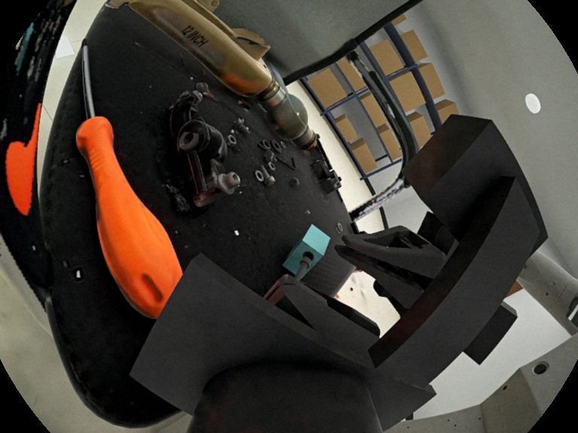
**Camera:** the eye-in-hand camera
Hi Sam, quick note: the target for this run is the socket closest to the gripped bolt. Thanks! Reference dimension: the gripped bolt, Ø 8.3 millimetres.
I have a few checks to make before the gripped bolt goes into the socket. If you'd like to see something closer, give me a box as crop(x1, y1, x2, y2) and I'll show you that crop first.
crop(260, 210, 360, 310)
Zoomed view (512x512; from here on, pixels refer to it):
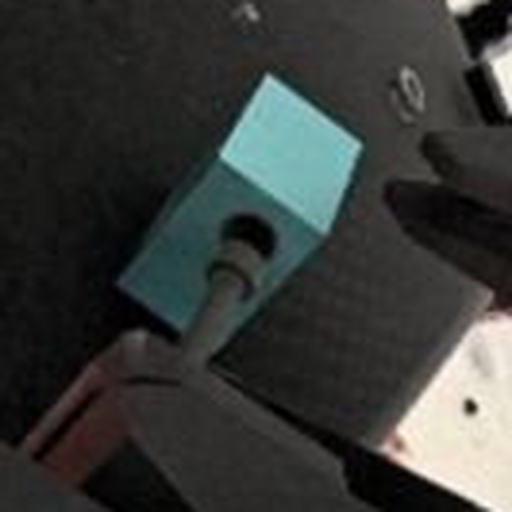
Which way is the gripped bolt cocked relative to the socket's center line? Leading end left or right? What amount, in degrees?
right, 1 degree
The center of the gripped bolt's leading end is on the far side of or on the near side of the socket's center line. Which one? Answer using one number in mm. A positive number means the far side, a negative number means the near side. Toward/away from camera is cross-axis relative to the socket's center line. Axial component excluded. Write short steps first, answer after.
Leading end at [241, 258], socket at [248, 239]
Gap along the axis ≈ 8.1 mm
Pushed straight in, it lands at [255, 231]
Its miss has a component of 10.3 px to the near side
Scale that way ≈ 5.13 px/mm
Offset = 10.3 / 5.13 = 2.0 mm
Final answer: -2.0
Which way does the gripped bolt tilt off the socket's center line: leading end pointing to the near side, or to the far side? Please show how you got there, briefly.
If it were straight, the gripped bolt would be seen about 37° from end-on
It's seen about 49° from end-on
Its tail end leans 49 - 37 = 12° to the far side, so its leading end points to the near side
Final answer: near side
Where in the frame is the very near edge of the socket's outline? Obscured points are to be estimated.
[258, 217]
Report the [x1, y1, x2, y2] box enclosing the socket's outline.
[221, 214, 275, 262]
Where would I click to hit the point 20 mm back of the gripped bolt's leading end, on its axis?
[190, 352]
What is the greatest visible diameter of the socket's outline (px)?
57 px
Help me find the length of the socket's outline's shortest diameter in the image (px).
46 px
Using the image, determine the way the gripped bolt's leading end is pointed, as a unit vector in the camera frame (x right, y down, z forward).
[0.41, -0.53, 0.74]
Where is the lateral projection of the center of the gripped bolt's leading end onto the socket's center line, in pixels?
[234, 266]
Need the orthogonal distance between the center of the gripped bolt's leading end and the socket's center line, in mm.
2.0 mm
